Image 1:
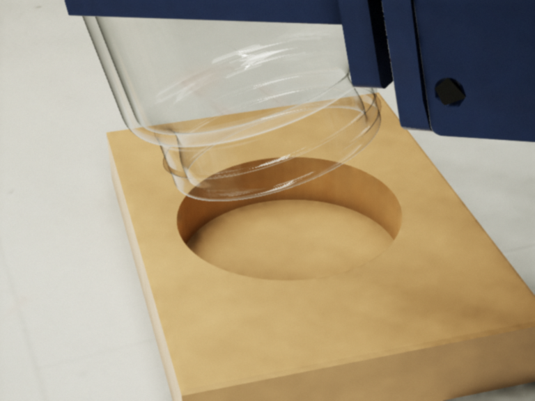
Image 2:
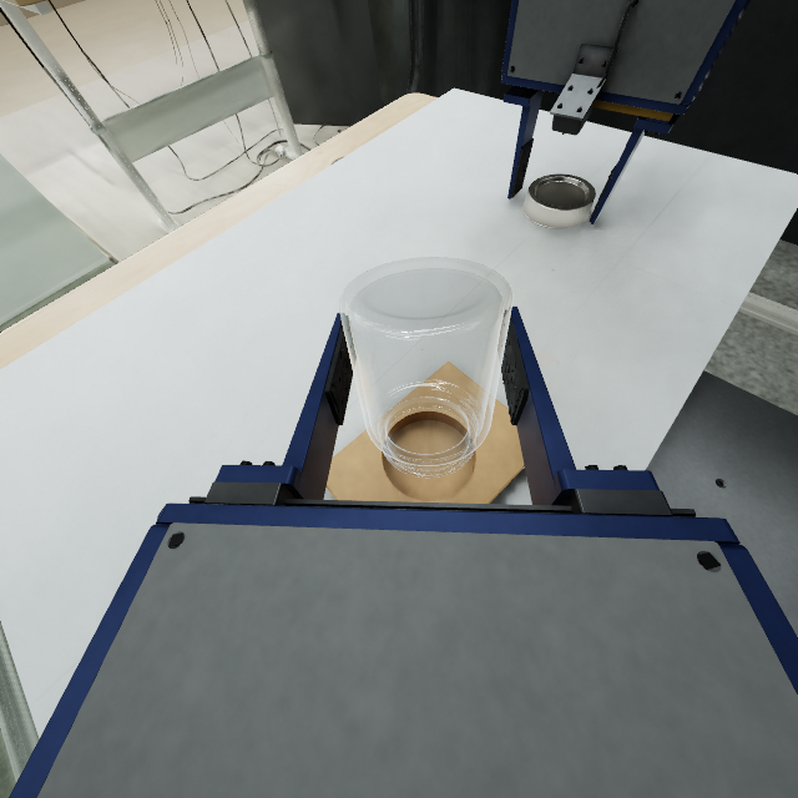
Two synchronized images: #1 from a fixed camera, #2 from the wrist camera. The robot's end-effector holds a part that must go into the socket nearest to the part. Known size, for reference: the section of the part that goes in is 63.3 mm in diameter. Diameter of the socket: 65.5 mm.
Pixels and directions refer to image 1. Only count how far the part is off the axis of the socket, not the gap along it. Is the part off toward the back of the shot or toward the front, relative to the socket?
Toward the back

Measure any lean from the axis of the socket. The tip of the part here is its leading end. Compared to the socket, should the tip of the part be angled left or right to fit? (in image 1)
Left.

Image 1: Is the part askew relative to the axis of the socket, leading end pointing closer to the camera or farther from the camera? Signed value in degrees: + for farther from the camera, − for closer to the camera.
-9

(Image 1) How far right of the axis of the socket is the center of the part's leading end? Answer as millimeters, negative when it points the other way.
-2.7

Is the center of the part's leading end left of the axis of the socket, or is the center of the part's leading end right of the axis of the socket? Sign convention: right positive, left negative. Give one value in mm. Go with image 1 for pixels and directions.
-2.7
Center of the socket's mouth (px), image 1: [289, 213]
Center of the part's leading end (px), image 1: [277, 151]
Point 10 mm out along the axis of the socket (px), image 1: [288, 184]
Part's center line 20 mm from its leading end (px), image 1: [256, 86]
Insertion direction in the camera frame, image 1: [0.03, 0.84, 0.53]
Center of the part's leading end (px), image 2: [427, 438]
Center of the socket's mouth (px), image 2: [428, 453]
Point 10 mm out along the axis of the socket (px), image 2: [428, 448]
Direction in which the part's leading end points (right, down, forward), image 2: [0.07, 0.73, 0.68]
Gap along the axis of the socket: 20.3 mm
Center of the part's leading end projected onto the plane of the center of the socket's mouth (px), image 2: [427, 449]
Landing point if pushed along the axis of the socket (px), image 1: [279, 211]
